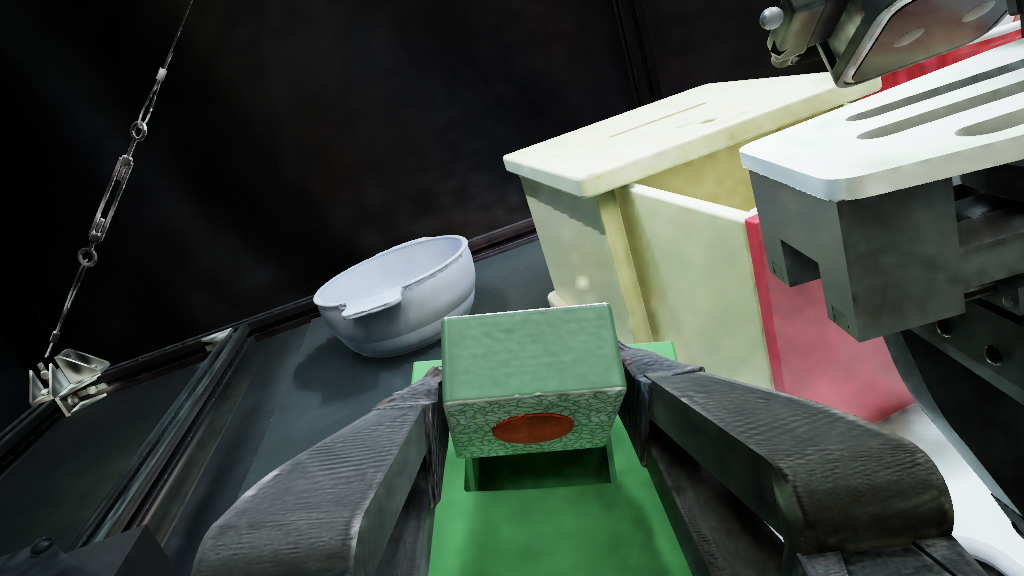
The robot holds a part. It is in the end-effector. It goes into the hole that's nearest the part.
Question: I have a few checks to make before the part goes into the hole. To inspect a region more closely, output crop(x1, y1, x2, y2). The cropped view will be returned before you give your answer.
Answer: crop(370, 260, 680, 570)
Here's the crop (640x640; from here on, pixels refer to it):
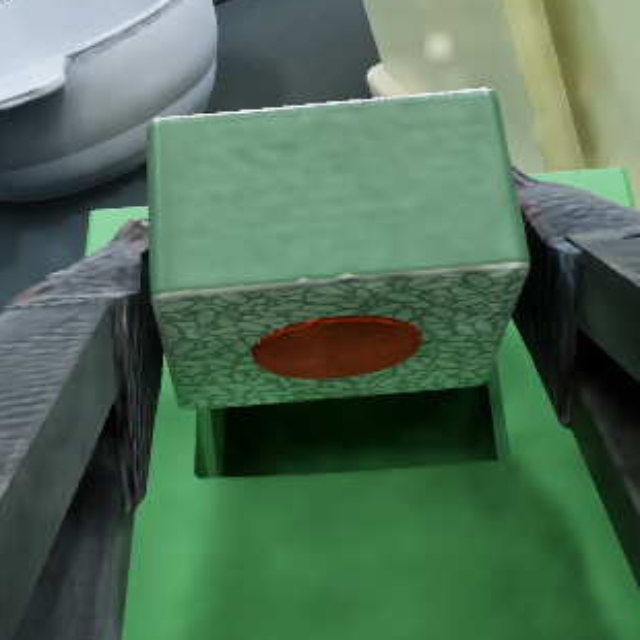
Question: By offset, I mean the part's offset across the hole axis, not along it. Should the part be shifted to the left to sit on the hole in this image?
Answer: No
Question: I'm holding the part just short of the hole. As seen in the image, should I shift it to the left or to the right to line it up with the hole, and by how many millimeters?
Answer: To the right, 1.3 mm
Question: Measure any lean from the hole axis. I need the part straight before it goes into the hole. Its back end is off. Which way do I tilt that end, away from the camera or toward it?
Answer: Away from the camera.
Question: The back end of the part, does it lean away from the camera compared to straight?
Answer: No
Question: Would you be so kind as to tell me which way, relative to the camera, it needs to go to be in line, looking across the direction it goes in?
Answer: Toward the camera
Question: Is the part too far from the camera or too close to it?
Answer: Too far from the camera, by 5.1 mm.
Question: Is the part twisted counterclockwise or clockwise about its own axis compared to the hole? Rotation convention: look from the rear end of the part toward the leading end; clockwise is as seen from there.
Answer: Counterclockwise
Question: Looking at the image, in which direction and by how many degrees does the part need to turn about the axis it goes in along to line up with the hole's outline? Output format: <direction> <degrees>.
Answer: clockwise 3
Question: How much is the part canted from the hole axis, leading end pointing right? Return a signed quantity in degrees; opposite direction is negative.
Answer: -4
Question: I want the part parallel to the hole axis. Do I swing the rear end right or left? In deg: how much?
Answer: Left, 4°
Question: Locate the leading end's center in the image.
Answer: (324, 315)
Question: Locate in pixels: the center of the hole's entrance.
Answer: (346, 385)
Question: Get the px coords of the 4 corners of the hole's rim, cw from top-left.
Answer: (199, 318), (487, 296), (511, 461), (193, 482)
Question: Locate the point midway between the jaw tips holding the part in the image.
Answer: (319, 222)
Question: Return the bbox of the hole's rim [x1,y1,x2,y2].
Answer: [193, 296, 511, 482]
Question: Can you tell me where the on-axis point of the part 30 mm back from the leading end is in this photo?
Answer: (325, 215)
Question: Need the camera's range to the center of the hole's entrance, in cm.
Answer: 16.4 cm
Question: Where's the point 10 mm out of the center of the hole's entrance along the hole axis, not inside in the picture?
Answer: (340, 346)
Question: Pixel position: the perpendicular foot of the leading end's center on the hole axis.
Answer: (340, 348)
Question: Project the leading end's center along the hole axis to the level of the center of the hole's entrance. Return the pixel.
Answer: (331, 352)
